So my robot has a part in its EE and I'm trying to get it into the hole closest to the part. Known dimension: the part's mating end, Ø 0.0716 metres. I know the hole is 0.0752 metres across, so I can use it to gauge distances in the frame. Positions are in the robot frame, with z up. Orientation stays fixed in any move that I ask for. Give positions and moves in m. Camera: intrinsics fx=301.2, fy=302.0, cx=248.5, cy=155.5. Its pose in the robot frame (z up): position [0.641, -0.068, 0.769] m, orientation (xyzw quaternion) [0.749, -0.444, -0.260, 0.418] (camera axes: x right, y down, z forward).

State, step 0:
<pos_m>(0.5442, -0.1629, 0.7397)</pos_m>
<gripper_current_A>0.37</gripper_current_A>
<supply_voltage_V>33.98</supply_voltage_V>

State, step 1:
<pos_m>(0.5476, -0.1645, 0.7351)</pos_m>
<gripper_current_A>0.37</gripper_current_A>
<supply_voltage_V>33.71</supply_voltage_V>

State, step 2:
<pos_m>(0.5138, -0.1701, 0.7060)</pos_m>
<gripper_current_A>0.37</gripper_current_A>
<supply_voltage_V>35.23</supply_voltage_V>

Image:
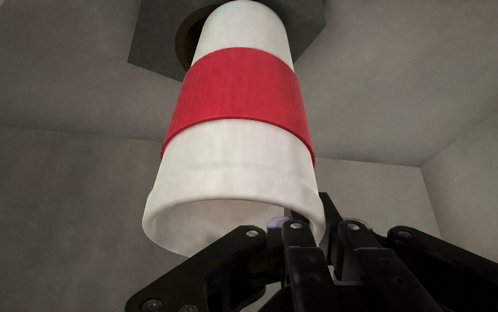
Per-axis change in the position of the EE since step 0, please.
(-0.0304, -0.0072, -0.0337)
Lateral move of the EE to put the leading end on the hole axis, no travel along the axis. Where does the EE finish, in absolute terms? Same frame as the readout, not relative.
(0.4942, -0.1654, 0.7060)
